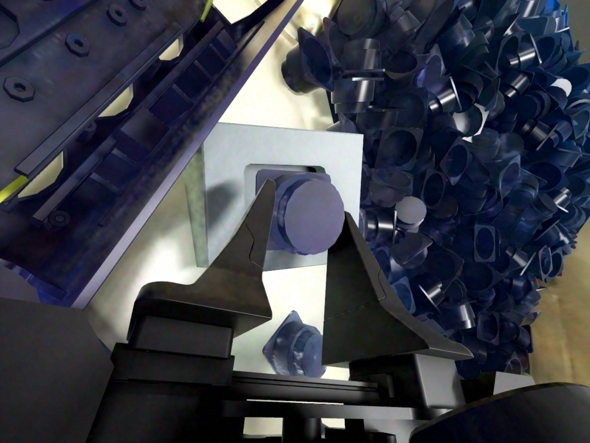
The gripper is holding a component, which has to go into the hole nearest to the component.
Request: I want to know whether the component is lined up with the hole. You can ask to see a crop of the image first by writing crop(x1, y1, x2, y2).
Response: crop(200, 120, 370, 290)
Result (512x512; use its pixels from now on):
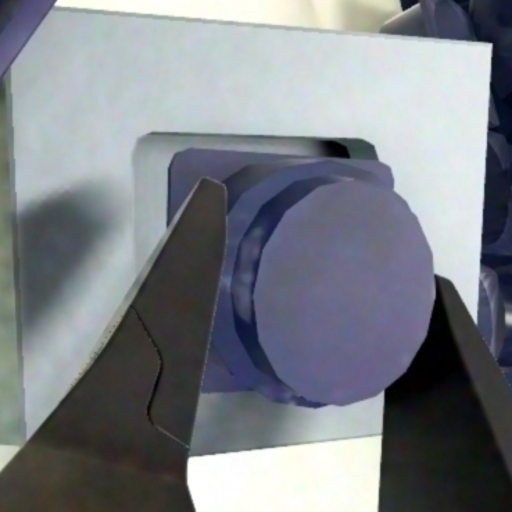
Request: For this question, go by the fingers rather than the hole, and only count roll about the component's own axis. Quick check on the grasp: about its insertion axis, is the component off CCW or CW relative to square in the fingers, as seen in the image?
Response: CCW
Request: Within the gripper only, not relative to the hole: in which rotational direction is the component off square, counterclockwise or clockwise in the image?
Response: Counterclockwise
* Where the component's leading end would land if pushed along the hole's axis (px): [270, 270]
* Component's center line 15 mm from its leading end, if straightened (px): [310, 284]
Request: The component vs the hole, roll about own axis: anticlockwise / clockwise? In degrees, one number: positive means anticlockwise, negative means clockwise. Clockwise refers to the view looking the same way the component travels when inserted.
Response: -2
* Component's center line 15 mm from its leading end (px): [312, 283]
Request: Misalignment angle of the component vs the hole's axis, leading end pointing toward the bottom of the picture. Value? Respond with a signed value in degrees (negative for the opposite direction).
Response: 1
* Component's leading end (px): [279, 273]
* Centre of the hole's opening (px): [261, 265]
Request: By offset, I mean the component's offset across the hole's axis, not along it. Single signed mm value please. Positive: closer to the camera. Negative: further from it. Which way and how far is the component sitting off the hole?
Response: -2.1
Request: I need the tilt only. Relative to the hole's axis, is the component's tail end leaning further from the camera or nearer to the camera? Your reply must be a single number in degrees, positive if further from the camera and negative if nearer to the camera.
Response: 1
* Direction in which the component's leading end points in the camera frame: [-0.37, -0.15, 0.92]
